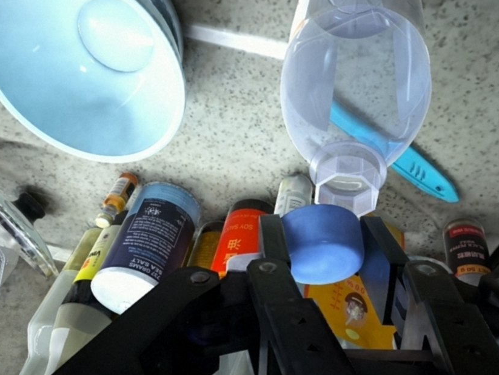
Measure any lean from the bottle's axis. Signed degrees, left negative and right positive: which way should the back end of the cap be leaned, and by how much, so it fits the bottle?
-11°
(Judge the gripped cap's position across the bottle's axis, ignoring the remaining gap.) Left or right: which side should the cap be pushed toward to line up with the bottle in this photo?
right
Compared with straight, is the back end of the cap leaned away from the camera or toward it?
Away from the camera
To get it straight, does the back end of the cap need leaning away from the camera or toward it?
Toward the camera
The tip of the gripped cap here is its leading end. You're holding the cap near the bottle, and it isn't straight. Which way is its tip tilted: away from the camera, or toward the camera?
toward
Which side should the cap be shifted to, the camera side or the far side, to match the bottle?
The far side, 3.0 mm.
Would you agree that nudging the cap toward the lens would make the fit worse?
Yes
